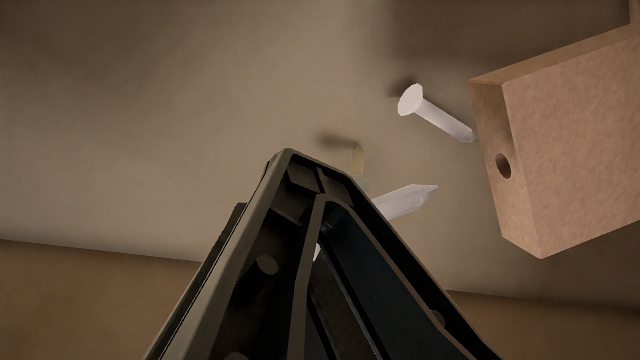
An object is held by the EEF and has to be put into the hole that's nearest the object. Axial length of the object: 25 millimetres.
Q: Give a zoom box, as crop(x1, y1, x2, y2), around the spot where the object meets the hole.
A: crop(290, 100, 530, 340)
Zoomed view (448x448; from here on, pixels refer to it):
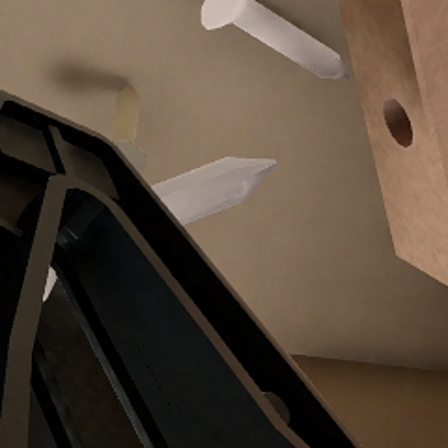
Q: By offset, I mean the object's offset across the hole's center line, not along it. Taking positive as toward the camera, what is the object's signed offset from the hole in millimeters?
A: +1.8 mm
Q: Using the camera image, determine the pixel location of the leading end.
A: [275, 163]
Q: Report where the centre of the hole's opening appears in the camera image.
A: [397, 122]
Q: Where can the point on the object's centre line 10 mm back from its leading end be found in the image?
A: [177, 201]
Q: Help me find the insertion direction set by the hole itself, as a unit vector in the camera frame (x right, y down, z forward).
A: [0.93, -0.34, 0.12]
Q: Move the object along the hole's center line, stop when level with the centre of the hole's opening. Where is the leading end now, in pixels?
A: [404, 115]
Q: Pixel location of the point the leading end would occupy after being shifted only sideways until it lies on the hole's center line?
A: [271, 169]
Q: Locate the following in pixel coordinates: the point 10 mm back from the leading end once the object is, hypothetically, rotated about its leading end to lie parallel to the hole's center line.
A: [176, 200]
